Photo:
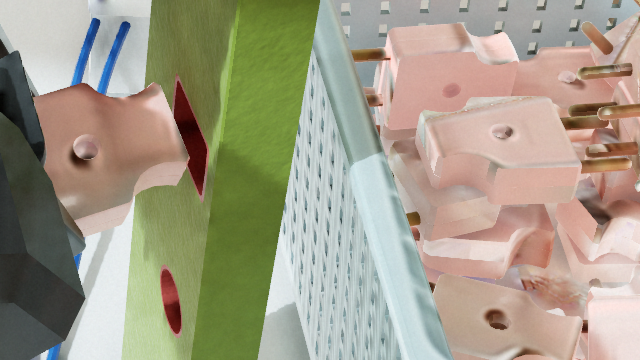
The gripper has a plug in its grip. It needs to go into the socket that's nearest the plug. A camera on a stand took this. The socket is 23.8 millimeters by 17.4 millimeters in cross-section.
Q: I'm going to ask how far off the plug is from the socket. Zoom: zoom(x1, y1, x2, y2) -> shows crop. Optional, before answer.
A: zoom(10, 0, 270, 260)
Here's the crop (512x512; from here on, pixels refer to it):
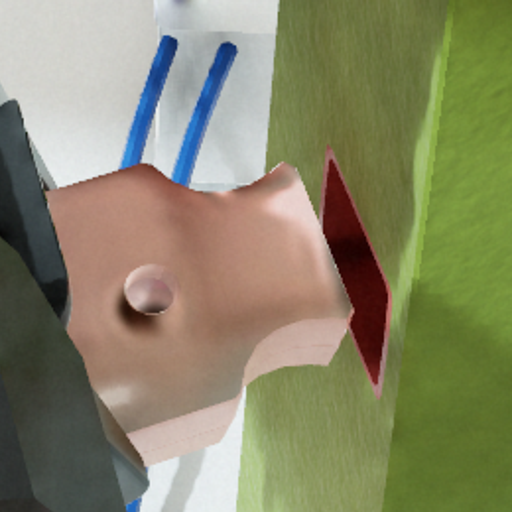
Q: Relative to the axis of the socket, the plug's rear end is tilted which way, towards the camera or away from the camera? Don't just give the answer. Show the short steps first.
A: If it were straight, the plug would be seen about 76° from end-on
It's seen about 71° from end-on
Its rear end leans 76 - 71 = 5° towards the camera, so its leading end points away from the camera
Answer: towards
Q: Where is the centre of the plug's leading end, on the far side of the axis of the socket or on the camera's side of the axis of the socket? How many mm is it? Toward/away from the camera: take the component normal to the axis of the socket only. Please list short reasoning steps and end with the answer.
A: Leading end at (317, 260), socket at (353, 271)
Gap along the axis ≈ 3.7 mm
Pushed straight in, it lands at (346, 255)
Its miss has a component of 3.7 px away from the camera
Scale that way ≈ 2.16 px/mm
Offset = 3.7 / 2.16 = 1.7 mm
Answer: 1.7 mm to the far side
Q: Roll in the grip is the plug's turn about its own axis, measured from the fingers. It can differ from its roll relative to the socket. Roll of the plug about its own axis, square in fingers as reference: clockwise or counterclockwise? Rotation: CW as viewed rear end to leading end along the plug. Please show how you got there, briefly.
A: Across its leading end, its midline runs from (285, 180) to (350, 342)
Square in the fingers, that would run from (281, 195) to (354, 328)
So it's rolled about 17° clockwise
Answer: clockwise
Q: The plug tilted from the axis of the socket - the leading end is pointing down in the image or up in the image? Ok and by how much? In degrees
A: 5° up
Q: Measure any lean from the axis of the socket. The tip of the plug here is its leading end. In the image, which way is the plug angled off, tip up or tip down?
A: Tip up
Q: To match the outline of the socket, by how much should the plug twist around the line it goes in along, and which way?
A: Anticlockwise, 20°.
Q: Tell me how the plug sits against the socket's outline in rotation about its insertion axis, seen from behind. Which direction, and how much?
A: Clockwise, 20 degrees
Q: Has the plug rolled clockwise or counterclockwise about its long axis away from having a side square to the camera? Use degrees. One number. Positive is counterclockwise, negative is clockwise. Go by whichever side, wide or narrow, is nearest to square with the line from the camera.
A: 20
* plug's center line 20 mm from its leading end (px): (160, 302)
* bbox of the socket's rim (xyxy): [319, 151, 389, 392]
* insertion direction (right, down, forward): [0.93, -0.17, 0.32]
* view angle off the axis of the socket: 75°
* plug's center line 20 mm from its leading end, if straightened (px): (154, 288)
